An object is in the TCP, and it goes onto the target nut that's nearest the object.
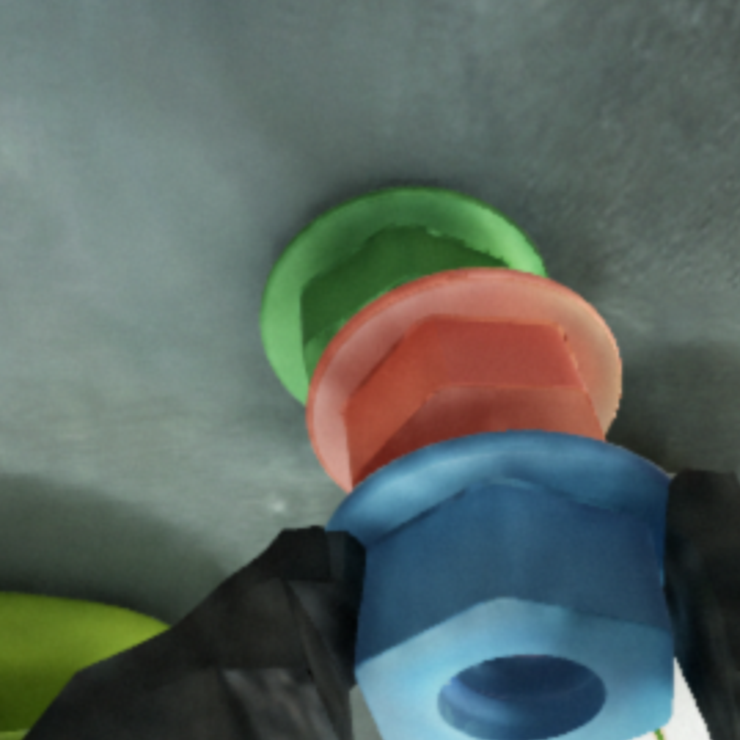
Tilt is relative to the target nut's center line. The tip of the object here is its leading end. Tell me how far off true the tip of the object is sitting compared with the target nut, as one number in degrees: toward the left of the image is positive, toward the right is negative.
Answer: -10°

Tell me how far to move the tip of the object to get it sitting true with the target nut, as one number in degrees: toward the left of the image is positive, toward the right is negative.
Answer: 10°

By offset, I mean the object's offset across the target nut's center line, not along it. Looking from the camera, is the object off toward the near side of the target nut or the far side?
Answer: Far side

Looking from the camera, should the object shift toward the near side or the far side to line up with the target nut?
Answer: Near side

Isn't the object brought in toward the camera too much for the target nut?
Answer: No
